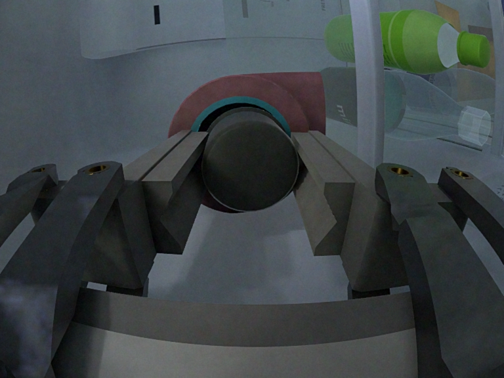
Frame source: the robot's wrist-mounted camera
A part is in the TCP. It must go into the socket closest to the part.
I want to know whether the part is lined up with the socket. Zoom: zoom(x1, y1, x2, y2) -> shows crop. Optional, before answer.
zoom(120, 40, 320, 240)
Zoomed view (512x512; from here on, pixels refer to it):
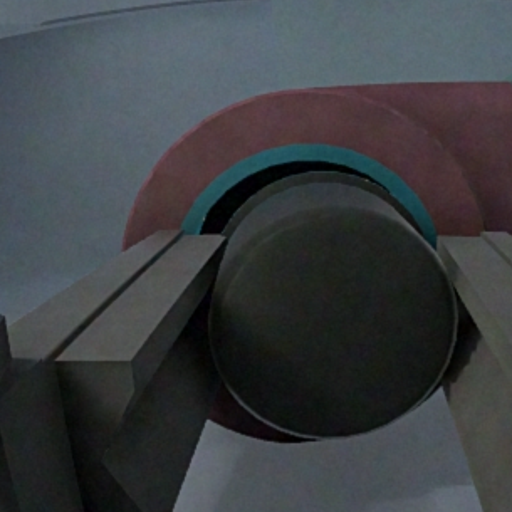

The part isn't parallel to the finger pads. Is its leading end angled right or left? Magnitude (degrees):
6° left

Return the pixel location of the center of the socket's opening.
(307, 281)

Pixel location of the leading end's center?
(322, 280)

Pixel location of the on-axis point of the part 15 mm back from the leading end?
(329, 308)

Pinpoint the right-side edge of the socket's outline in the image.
(427, 261)

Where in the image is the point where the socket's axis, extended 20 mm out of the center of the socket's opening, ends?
(313, 321)

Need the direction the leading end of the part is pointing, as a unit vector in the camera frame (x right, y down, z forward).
[-0.09, -0.42, 0.90]

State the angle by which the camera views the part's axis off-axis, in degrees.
17

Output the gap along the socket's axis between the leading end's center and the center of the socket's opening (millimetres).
0.9

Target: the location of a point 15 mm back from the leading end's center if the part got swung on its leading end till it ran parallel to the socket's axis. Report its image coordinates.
(328, 309)

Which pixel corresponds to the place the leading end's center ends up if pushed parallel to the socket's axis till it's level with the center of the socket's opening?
(321, 279)
